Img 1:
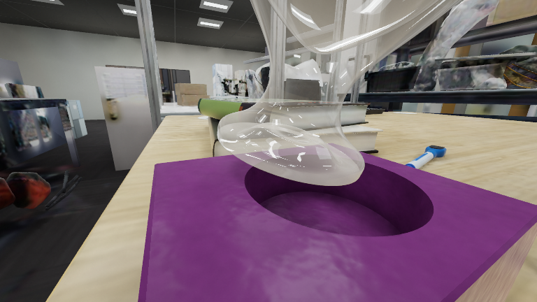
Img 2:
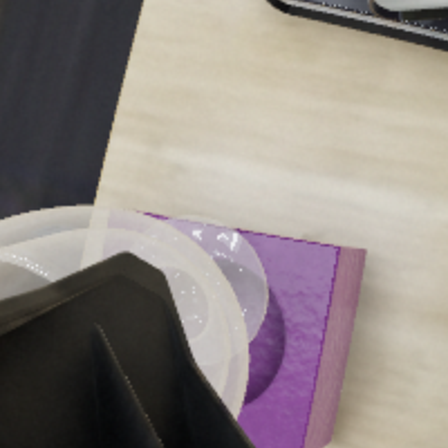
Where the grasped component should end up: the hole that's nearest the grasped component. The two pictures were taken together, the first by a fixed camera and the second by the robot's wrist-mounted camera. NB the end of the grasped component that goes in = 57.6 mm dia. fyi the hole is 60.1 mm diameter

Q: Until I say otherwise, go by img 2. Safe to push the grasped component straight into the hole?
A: Not yet. Tilt the grasped component's tail end 13° toward the top of the picture and 6° to the far side, pivoting on its leading end. Move the grasped component 18 mm toward the bottom of the picture and 1 mm to the near side. Then push it straight in.
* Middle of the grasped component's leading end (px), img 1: [288, 146]
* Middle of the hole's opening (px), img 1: [327, 178]
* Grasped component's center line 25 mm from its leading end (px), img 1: [307, 83]
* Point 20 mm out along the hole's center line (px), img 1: [334, 123]
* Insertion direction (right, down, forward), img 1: [-0.03, 0.96, 0.28]
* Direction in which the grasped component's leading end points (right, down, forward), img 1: [-0.25, 0.90, 0.35]
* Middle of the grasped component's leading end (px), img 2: [194, 290]
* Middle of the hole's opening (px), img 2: [212, 335]
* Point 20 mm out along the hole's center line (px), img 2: [188, 339]
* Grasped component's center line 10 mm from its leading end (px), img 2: [185, 296]
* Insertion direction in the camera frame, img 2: [0.42, 0.15, 0.89]
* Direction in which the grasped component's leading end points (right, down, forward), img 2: [0.30, -0.05, 0.95]
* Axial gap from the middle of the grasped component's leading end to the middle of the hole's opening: 9 mm
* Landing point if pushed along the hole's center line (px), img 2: [204, 289]
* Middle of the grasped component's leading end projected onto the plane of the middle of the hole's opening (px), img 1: [287, 166]
